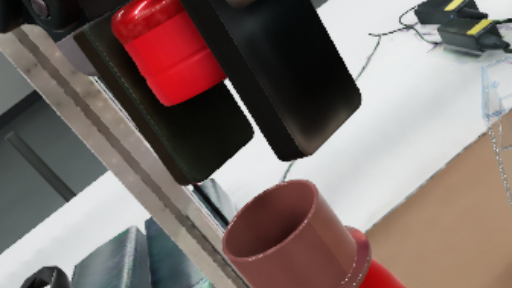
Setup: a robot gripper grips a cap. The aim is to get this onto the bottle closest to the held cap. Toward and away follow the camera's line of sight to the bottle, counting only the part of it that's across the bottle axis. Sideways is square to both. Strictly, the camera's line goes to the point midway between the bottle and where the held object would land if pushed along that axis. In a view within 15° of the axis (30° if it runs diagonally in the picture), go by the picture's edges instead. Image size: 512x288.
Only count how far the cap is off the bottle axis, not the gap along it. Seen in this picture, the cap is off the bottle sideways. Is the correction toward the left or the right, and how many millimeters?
Toward the left, 11 mm
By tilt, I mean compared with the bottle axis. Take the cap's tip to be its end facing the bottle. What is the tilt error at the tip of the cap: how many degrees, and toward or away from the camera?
9° toward the camera
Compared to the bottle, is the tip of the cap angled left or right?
Left.
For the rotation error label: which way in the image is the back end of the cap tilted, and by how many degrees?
Right, 3°
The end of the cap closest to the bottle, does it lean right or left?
It leans left.
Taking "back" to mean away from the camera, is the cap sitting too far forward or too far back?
too far back
